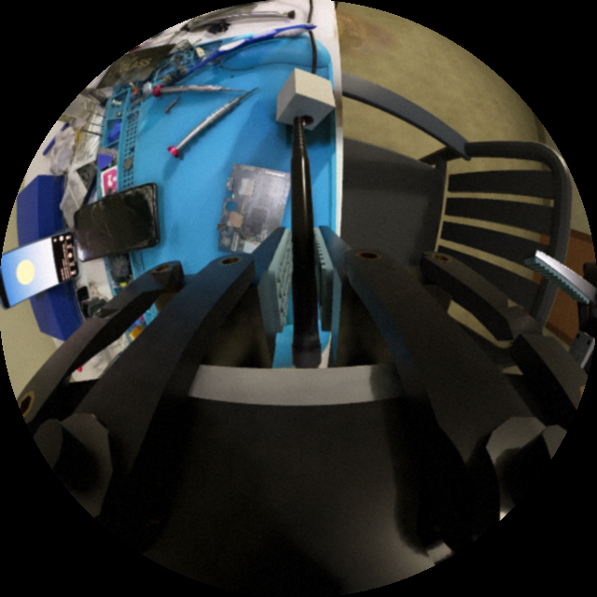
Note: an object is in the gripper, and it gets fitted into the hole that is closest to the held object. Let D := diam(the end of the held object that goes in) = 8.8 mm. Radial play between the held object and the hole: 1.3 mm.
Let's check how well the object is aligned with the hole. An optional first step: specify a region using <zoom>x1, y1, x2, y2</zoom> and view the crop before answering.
<zoom>250, 70, 350, 170</zoom>
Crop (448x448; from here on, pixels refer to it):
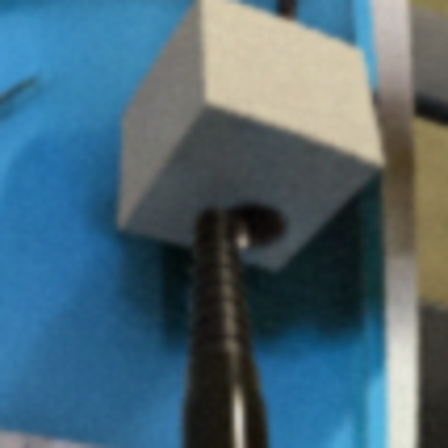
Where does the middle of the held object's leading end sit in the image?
(213,217)
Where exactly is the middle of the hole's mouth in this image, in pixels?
(251,226)
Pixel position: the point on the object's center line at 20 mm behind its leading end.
(218,297)
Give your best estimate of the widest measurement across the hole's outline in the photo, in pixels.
68
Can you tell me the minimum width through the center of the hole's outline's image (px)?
41
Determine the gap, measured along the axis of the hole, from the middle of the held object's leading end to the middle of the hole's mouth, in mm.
3.5
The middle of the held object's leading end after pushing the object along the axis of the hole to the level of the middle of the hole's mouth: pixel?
(213,203)
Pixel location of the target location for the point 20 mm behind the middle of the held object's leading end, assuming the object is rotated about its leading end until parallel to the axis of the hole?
(216,303)
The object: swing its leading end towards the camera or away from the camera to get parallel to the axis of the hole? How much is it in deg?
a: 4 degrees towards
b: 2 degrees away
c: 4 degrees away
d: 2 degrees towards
a
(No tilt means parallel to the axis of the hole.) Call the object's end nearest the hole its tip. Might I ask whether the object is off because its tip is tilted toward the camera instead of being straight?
No
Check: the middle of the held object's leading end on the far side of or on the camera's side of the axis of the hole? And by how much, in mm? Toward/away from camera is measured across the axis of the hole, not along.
6.5 mm to the camera's side
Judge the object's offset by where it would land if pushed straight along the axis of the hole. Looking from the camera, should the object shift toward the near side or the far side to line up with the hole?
Far side
